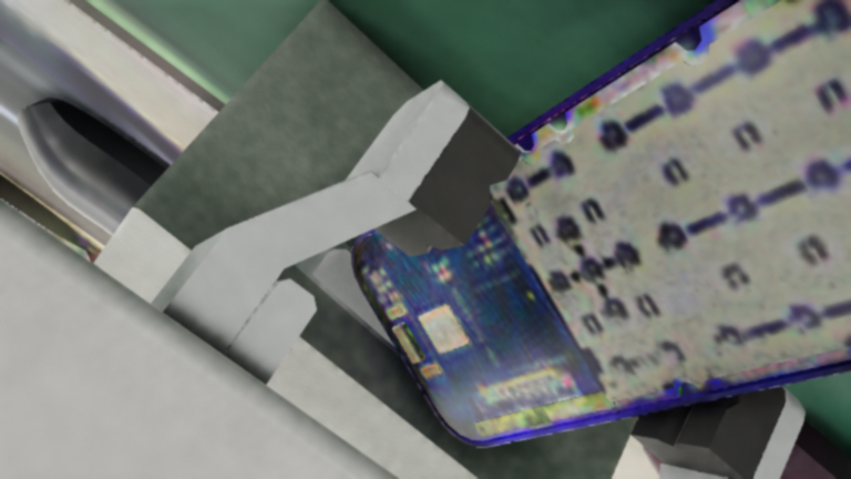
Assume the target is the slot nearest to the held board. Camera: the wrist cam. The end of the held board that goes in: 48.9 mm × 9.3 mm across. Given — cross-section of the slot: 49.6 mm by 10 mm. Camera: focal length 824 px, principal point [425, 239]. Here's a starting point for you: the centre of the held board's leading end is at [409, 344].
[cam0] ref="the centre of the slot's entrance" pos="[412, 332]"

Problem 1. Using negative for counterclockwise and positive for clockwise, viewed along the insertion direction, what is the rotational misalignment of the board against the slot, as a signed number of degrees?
+22.6°
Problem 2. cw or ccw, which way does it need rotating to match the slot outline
ccw
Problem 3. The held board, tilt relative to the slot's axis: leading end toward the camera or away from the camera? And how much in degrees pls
toward, 6.5 deg
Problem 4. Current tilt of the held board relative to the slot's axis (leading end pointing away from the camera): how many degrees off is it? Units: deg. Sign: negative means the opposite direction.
-6.5
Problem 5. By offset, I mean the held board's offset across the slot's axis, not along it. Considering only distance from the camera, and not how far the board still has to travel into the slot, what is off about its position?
It is too close to the camera
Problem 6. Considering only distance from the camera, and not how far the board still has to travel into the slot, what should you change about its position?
Move it farther from the camera
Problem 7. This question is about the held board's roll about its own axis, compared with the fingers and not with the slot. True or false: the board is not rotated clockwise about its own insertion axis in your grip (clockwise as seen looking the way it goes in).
False
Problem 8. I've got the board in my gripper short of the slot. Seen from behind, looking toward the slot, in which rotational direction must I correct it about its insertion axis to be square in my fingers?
Counter-clockwise
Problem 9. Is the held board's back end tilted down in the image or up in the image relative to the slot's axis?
up
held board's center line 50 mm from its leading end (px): [575, 274]
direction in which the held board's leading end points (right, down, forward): [-0.55, 0.32, 0.77]
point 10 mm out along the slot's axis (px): [435, 326]
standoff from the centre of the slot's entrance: 2.1 mm
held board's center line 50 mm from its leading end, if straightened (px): [557, 306]
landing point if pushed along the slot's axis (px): [405, 345]
